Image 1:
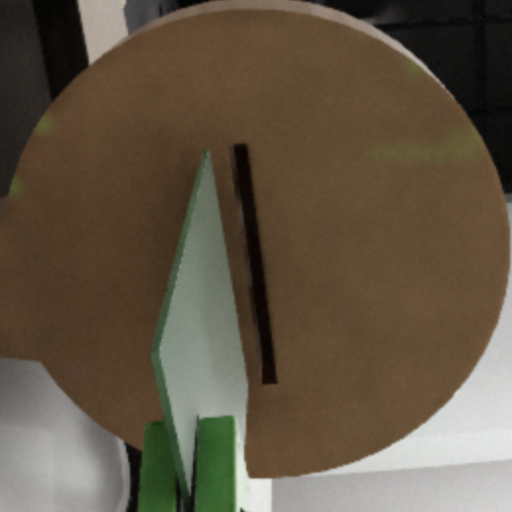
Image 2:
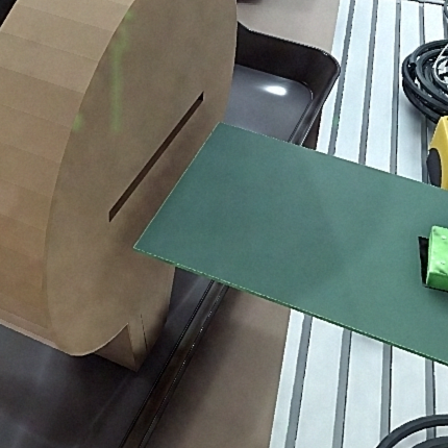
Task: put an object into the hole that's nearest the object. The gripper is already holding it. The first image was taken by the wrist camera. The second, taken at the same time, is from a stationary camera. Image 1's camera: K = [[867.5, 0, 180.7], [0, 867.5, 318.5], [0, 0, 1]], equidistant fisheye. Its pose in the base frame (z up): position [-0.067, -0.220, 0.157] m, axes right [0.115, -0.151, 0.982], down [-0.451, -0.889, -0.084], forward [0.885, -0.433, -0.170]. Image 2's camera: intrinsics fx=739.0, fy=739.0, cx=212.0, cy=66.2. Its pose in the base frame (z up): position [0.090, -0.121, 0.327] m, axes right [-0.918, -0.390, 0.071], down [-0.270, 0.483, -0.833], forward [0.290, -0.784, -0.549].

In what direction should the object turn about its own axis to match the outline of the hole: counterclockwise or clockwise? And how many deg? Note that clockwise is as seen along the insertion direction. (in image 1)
Clockwise, 1°
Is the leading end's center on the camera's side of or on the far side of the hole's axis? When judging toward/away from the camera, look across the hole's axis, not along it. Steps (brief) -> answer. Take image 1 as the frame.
Image 1: leading end at (227, 274), hole at (254, 271)
Image 2: leading end at (180, 179), hole at (161, 149)
Let g be the gap along the axis, d the offset away from image 1's camera, and s the offset to the right in image 1
s ≈ -8.3 mm
In image 1 it looks 1.6 mm out along the axis: 0.4 g + 0.91 d + 0.03 s = 1.6
In image 2 it looks 10.9 mm out along the axis: 0.95 g + 0.28 d - 0.16 s = 10.9
Solving: g = 10.9 mm, d = -2.8 mm
=> Camera's side
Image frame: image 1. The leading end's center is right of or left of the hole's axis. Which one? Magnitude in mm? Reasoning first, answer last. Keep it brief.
Leading end at (227, 274), hole at (254, 271)
Gap along the axis ≈ 11.0 mm
Pushed straight in, it lands at (229, 259)
Its miss has a component of 26.2 px left
Scale that way ≈ 3.15 px/mm
Offset = 26.2 / 3.15 = 8.3 mm
=> Left, 8.3 mm
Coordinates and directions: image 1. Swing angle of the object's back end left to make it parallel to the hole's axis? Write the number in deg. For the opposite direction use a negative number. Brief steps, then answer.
Leading end at (227, 274)
50 mm back along its center line: (217, 354)
If it were straight, that would be at (214, 353)
The difference has a component of 3.6 px right
At about 3.93 px/mm, that's 3.6 / 3.93 = 0.9 mm
Its back end leans asin(0.9 / 50) = 1° that way, so its leading end points left
=> +1
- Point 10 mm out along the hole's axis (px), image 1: (253, 284)
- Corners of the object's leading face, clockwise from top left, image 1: (203, 149), (209, 148), (248, 385), (243, 385)
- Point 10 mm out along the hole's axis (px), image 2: (184, 157)
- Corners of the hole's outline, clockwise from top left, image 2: (203, 90), (202, 100), (109, 223), (108, 212)
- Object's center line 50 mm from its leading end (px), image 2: (300, 218)
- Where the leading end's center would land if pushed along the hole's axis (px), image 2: (155, 170)
